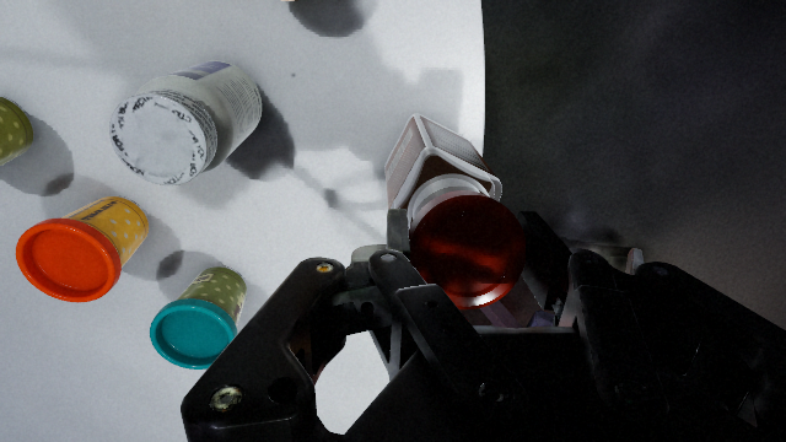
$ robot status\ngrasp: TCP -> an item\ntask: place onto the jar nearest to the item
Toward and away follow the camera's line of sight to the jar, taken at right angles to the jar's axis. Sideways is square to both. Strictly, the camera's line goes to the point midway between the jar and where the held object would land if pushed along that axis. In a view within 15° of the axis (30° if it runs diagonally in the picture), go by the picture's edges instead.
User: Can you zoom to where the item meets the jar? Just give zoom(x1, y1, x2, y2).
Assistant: zoom(350, 140, 560, 350)
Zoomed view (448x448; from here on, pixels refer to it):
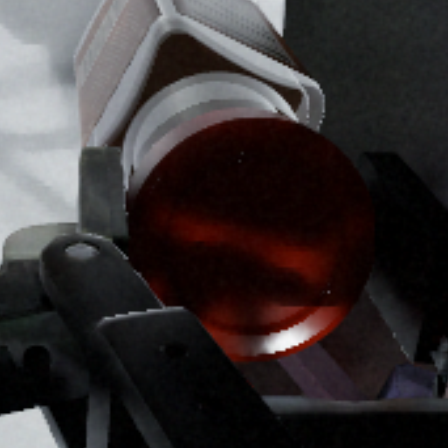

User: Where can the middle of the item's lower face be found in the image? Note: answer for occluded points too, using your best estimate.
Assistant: [237, 225]

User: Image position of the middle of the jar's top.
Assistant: [224, 190]

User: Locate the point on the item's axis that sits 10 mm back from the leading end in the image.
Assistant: [248, 238]

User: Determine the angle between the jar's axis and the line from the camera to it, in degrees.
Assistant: 29

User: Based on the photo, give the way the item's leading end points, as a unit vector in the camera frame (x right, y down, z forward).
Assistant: [-0.04, -0.18, 0.98]

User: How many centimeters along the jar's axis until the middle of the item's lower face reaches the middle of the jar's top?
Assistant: 1.07 cm

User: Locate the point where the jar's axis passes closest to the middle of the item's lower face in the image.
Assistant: [234, 216]

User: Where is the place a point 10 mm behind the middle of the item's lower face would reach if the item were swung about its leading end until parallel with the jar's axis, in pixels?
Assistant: [247, 253]

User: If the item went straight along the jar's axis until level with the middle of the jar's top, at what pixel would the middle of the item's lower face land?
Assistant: [227, 199]

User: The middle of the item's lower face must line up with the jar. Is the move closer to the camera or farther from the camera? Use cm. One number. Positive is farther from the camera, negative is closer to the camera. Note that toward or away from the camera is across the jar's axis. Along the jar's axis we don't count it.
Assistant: -0.22

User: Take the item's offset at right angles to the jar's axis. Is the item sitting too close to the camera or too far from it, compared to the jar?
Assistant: Too far

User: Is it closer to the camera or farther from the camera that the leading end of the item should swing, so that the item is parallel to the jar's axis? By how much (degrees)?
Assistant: 14° closer

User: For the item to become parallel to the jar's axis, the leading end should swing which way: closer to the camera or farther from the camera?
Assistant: closer

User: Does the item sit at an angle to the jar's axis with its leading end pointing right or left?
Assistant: left
